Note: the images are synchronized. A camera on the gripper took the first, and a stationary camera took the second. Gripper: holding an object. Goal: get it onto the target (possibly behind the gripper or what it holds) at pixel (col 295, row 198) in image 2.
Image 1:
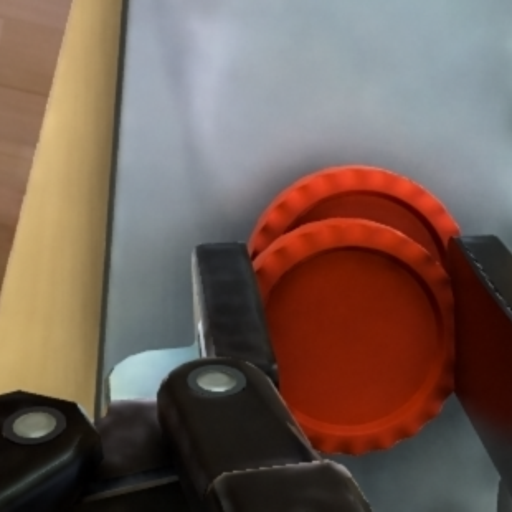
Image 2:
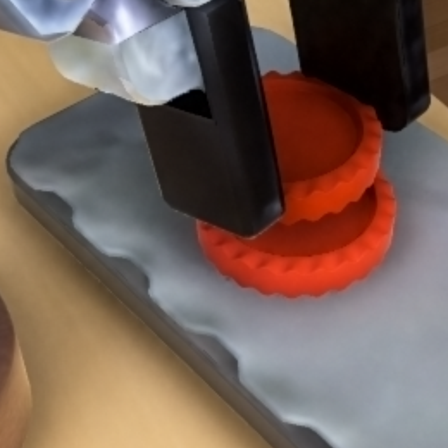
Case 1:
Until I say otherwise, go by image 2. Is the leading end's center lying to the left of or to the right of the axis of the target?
left
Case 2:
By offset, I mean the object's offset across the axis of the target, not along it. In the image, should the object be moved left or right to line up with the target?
Right
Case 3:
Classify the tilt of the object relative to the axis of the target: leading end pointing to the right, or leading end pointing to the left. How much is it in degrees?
1° right
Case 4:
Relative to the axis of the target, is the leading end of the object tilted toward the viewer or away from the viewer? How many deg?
1° toward
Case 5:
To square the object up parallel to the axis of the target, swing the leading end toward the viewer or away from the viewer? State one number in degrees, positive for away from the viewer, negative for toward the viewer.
+1
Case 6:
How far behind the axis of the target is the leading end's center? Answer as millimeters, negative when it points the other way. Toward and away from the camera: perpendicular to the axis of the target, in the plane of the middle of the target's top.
+6.6
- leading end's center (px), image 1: (341, 330)
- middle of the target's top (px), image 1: (360, 281)
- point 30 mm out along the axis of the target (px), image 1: (410, 326)
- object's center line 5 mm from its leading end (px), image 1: (348, 338)
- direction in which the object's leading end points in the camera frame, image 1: [-0.02, -0.06, 1.00]
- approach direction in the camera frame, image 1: [-0.02, -0.04, 1.00]
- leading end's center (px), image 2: (279, 159)
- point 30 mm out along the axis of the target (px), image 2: (302, 38)
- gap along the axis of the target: 2.4 mm
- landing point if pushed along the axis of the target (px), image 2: (279, 170)
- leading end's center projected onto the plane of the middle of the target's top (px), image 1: (338, 326)
